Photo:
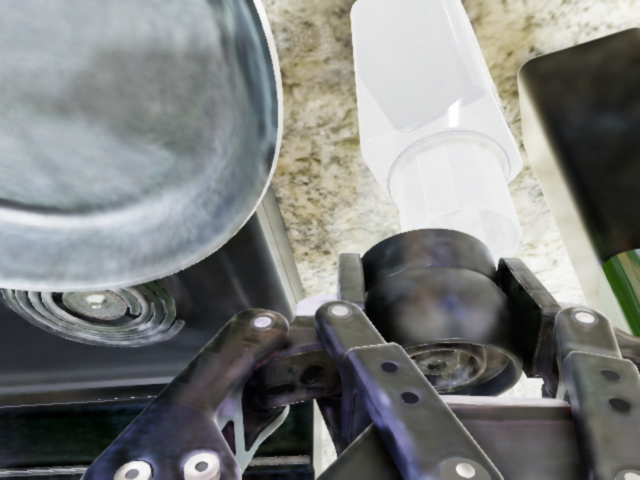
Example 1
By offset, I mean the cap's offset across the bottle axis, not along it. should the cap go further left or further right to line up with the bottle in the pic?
further right
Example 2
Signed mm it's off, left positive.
15.0 mm
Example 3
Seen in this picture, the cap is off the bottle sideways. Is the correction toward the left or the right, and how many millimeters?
Toward the right, 15.0 mm
